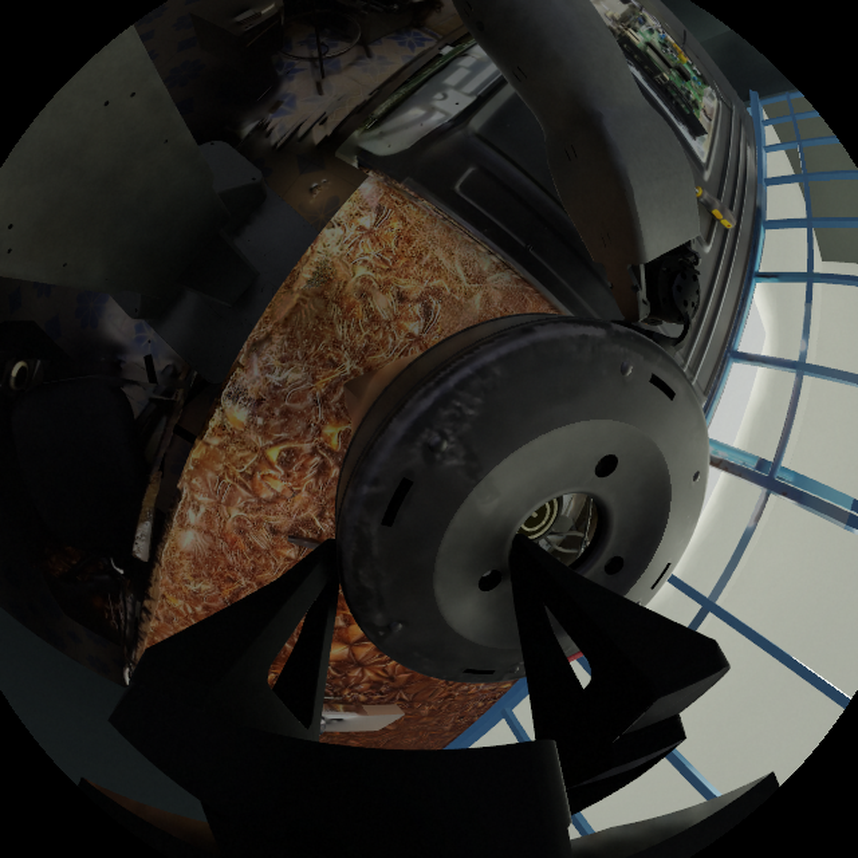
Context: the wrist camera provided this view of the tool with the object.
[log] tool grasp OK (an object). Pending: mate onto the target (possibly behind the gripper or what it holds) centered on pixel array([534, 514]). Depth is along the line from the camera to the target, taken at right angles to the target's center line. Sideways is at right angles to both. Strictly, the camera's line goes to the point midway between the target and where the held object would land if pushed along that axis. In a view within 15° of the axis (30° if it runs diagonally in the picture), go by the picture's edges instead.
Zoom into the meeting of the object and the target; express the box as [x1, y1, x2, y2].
[240, 250, 720, 730]
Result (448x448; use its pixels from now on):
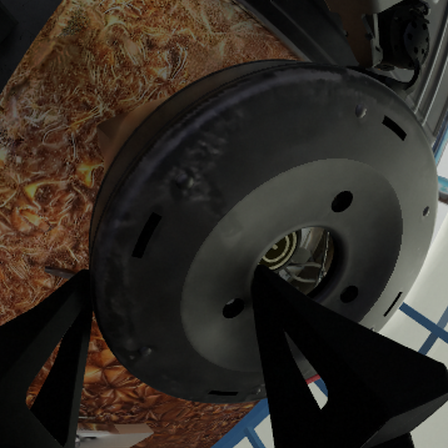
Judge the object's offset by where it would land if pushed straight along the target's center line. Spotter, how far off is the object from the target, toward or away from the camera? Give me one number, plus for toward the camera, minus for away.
+14 mm
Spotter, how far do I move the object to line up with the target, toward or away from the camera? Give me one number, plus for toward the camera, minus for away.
-14 mm
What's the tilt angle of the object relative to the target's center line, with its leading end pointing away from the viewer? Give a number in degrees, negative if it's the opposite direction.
5
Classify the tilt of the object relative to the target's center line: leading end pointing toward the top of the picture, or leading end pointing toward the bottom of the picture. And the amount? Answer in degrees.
up, 7 deg
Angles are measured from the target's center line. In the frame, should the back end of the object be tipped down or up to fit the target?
up
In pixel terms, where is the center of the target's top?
[275, 247]
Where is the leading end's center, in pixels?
[274, 246]
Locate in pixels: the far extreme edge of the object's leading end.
[348, 306]
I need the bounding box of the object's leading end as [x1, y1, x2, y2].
[89, 58, 401, 365]
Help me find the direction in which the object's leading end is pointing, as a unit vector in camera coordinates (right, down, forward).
[-0.17, -0.28, 0.95]
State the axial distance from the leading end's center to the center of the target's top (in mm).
13 mm
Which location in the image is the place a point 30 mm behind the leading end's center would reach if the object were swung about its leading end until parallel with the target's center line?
[318, 280]
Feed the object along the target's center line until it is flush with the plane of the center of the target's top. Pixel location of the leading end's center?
[258, 233]
